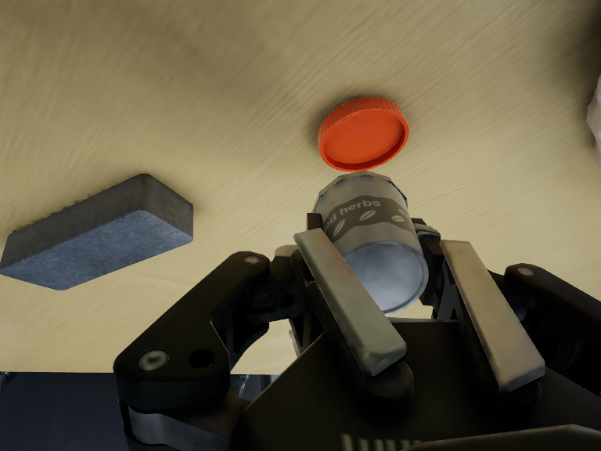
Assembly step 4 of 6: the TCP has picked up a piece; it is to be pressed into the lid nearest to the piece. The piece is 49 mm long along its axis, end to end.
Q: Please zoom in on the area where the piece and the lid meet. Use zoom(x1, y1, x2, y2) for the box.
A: zoom(110, 0, 480, 370)
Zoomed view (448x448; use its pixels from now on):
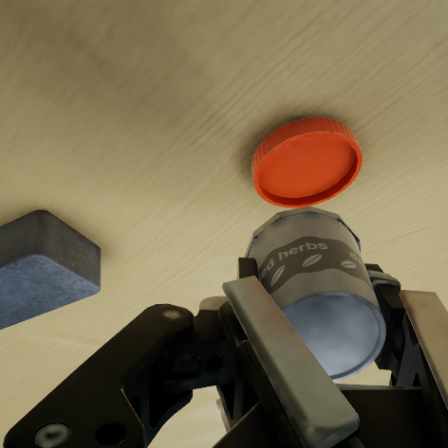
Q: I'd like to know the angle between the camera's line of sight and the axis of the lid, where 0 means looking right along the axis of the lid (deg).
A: 50.2
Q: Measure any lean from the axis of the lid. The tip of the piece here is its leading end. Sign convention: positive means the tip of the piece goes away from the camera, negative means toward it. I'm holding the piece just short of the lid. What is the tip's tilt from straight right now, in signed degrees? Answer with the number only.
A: 28.5
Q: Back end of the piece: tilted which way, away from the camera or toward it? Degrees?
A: Toward the camera, 28.5°
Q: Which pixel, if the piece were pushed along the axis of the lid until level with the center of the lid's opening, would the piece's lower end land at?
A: (277, 161)
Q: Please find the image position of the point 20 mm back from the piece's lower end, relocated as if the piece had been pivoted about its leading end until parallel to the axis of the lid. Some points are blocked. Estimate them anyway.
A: (312, 304)
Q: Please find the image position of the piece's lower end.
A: (301, 259)
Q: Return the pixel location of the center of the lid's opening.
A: (307, 173)
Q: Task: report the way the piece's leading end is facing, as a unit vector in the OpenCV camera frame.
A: [-0.02, -0.52, 0.85]
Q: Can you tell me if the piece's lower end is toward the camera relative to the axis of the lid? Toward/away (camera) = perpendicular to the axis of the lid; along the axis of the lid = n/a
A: yes
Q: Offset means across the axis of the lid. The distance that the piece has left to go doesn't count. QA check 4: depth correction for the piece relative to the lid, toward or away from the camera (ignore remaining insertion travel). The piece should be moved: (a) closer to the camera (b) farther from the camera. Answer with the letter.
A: b
